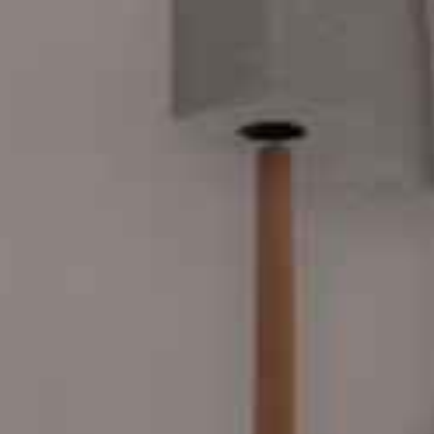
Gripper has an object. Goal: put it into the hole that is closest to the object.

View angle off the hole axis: 72.9°
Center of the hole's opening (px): (272, 132)
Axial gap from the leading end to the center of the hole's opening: 1.7 mm
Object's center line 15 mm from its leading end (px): (274, 255)
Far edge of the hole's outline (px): (272, 140)
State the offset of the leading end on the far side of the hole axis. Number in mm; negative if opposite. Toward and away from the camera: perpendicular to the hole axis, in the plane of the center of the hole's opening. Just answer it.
1.6
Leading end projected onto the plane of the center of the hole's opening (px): (273, 135)
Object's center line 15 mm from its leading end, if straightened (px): (276, 254)
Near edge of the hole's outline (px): (272, 122)
